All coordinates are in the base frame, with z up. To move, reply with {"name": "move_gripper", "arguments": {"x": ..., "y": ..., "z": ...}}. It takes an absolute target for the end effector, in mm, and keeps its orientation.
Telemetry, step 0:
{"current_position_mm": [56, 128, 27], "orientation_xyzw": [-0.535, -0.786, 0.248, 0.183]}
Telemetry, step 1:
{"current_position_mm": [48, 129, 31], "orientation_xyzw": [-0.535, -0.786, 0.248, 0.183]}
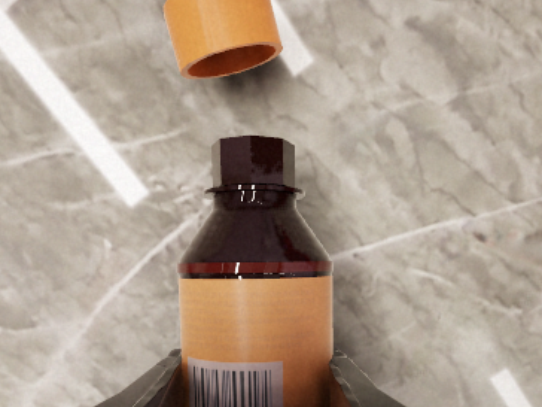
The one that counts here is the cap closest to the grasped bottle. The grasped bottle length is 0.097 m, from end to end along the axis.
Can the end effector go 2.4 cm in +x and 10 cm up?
{"name": "move_gripper", "arguments": {"x": 72, "y": 129, "z": 131}}
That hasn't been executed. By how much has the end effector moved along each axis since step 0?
[-8, 1, 4]
